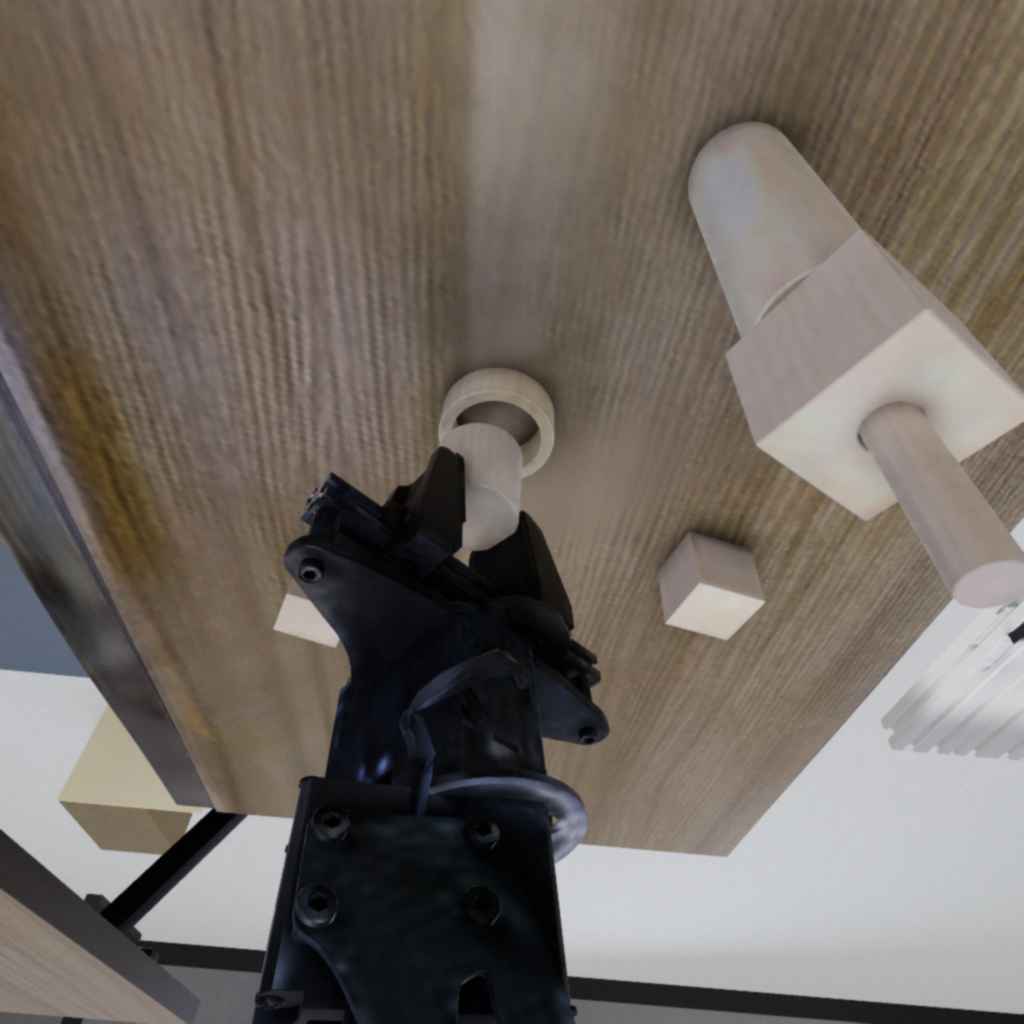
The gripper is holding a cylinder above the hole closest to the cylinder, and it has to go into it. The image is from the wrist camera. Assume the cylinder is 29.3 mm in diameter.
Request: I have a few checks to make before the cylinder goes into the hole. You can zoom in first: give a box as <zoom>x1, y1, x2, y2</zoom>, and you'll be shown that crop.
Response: <zoom>390, 300, 630, 540</zoom>
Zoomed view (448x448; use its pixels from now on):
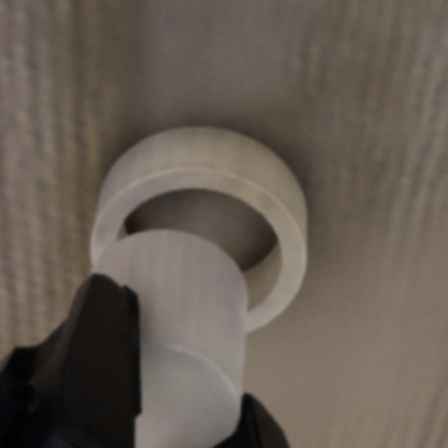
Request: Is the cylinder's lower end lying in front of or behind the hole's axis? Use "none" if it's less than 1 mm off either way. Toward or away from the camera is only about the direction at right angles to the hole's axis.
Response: in front
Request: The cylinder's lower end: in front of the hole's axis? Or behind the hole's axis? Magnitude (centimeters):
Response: 0.22 cm in front
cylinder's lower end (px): (168, 294)
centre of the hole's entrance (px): (197, 260)
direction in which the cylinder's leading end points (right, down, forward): [0.05, -0.68, 0.73]
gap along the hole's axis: 1.39 cm
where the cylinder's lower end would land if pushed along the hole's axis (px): (174, 248)
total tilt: 1°
